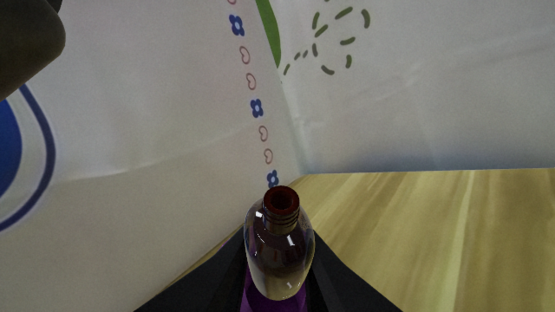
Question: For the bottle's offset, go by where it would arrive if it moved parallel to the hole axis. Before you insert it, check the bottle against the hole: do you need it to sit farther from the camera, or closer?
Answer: Closer
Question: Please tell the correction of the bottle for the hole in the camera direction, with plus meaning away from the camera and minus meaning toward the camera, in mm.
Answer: -4.2 mm
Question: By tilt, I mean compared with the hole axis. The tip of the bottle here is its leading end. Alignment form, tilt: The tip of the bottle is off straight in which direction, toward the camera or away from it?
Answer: The tip is off straight by 5° away from the camera.
